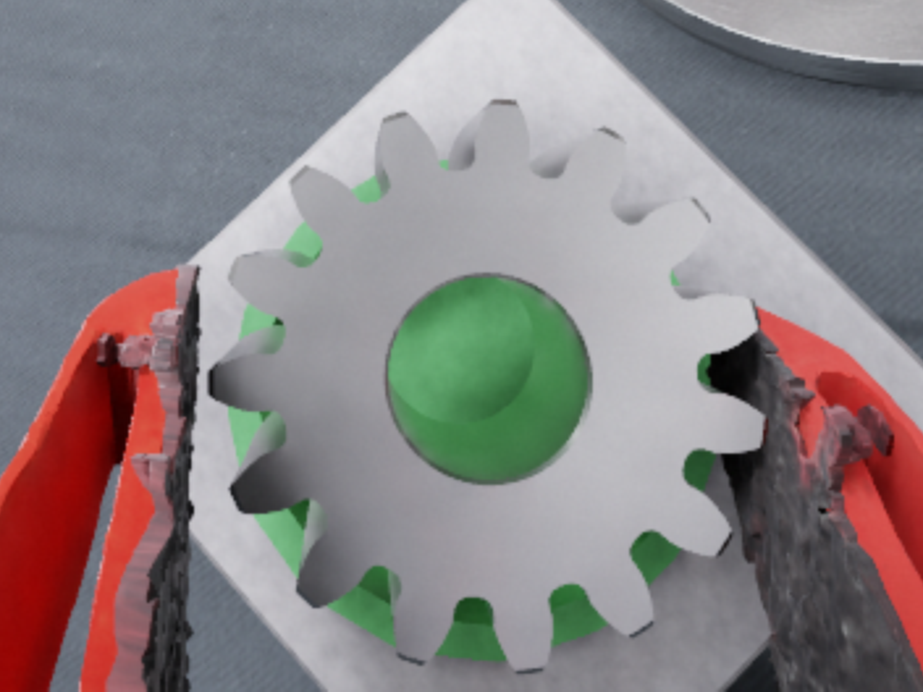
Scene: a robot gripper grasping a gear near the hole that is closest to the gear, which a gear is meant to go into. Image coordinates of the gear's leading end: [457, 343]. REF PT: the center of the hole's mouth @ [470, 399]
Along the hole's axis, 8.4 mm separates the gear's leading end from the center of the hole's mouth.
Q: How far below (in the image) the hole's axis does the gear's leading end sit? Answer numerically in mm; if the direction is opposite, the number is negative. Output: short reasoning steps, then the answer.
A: Leading end at [457, 343], hole at [470, 399]
Gap along the axis ≈ 8.4 mm
Pushed straight in, it lands at [451, 338]
Its miss has a component of 61.5 px up in the image
Scale that way ≈ 9.86 px/mm
Offset = 61.5 / 9.86 = 6.2 mm
So: -6.2

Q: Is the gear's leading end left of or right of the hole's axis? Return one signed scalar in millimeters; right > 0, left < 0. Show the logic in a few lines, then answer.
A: Leading end at [457, 343], hole at [470, 399]
Gap along the axis ≈ 8.4 mm
Pushed straight in, it lands at [451, 338]
Its miss has a component of 17.6 px left
Scale that way ≈ 9.59 px/mm
Offset = 17.6 / 9.59 = 1.8 mm
So: -1.8

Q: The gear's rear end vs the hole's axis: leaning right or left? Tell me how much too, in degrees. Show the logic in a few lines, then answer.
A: Leading end at [457, 343]
20 mm back along its center line: [479, 368]
If it were straight, that would be at [474, 361]
The difference has a component of 5.8 px right
At about 12.49 px/mm, that's 5.8 / 12.49 = 0.5 mm
Its rear end leans asin(0.5 / 20) = 1° that way, so its leading end points left
So: right, 1°

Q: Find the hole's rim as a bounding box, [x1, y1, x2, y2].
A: [259, 189, 682, 624]

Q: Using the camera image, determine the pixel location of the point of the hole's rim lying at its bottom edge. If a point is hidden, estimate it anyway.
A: [475, 626]

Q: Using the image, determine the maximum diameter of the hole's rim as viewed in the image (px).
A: 439 px

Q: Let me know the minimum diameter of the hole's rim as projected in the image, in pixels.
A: 418 px

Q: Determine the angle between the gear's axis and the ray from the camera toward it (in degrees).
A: 8°

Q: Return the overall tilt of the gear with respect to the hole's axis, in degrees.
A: 2°
